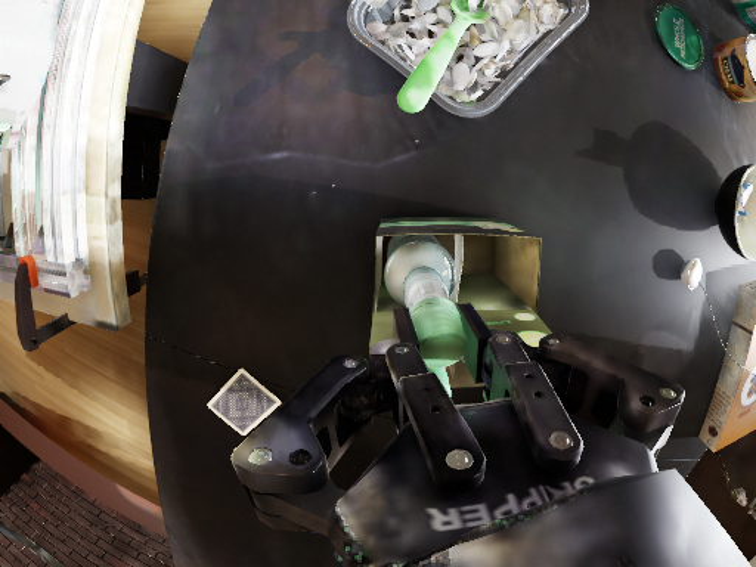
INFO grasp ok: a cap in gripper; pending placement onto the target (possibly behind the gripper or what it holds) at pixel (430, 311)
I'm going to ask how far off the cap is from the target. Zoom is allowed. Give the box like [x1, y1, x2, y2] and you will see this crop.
[360, 250, 510, 400]
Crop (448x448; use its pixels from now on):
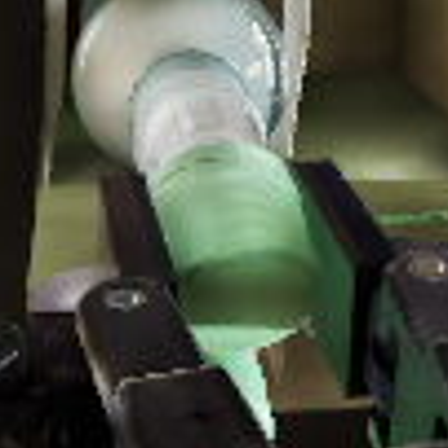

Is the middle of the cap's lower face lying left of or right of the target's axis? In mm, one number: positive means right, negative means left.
0.0

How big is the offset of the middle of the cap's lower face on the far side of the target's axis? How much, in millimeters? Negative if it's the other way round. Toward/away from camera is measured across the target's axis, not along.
-1.7

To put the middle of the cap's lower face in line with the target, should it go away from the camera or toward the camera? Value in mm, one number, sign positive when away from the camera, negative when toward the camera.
1.7

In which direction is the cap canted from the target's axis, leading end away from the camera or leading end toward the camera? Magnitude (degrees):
23.5° toward

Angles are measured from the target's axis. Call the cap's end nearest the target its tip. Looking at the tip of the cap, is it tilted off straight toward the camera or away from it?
Toward

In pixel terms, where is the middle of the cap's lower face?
[215, 198]

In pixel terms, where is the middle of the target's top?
[211, 183]

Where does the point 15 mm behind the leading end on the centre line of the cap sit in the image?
[232, 267]

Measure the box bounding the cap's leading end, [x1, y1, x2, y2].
[138, 140, 290, 250]

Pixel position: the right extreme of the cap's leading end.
[290, 178]

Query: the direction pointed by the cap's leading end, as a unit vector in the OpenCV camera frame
[-0.07, -0.64, 0.77]

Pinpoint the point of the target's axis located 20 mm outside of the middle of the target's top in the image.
[224, 230]

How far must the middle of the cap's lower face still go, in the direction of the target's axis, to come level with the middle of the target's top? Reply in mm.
10.8 mm

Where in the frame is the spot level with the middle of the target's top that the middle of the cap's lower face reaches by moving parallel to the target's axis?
[208, 174]

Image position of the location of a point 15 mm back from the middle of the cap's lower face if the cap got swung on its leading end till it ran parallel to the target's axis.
[225, 236]
